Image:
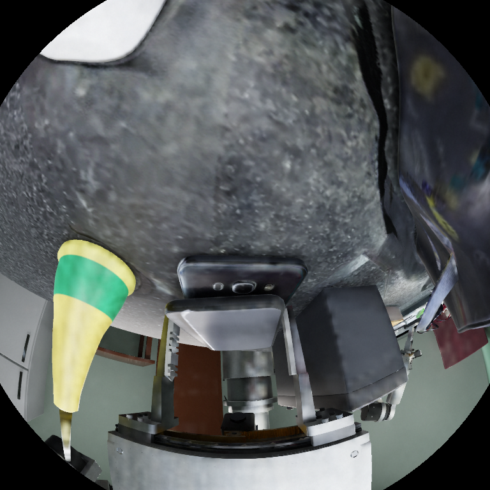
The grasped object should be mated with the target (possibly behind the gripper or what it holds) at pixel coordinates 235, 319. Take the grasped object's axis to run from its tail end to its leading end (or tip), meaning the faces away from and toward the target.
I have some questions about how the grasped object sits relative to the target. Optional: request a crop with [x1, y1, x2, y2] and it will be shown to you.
[120, 190, 350, 420]
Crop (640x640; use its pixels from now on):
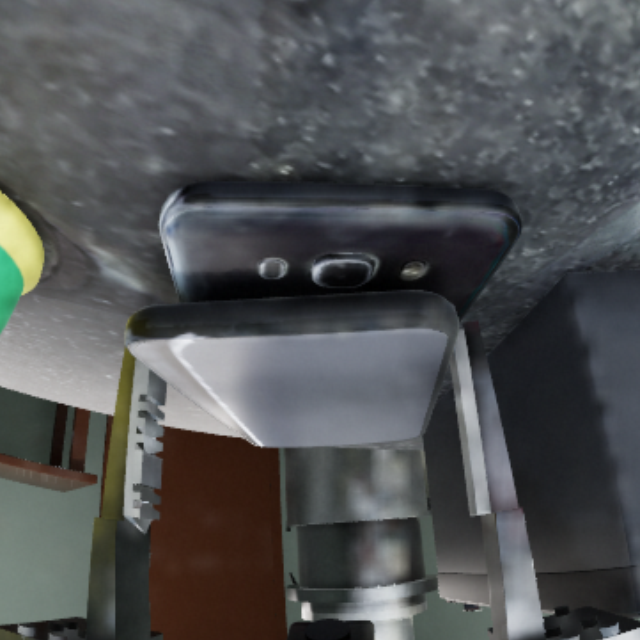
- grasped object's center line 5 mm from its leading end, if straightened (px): (319, 400)
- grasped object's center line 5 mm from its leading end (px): (319, 400)

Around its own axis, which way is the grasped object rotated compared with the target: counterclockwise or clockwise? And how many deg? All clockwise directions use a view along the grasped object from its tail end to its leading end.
counterclockwise, 12 deg
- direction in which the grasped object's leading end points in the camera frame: [-0.05, -0.77, 0.64]
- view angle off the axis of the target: 70 deg
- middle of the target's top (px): (320, 360)

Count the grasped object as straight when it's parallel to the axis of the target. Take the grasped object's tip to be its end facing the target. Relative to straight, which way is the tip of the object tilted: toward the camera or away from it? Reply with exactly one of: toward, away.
toward

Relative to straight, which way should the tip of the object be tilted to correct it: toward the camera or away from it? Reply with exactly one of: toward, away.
away

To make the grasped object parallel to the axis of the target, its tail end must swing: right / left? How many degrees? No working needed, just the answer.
right, 1 deg

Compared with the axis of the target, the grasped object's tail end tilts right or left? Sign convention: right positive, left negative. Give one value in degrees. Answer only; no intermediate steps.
-1
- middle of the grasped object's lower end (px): (318, 385)
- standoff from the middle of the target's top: 0.004 m
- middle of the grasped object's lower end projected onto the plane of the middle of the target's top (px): (318, 373)
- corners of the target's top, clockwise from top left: (161, 216), (530, 222), (388, 415), (219, 417)
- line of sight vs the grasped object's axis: 75 deg

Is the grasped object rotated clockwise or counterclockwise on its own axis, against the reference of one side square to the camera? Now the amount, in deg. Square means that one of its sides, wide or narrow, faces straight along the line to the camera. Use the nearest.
counterclockwise, 6 deg

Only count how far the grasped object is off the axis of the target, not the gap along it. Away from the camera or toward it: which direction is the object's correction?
Toward the camera.

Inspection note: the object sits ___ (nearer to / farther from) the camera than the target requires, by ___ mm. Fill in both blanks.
Farther from, 13 mm
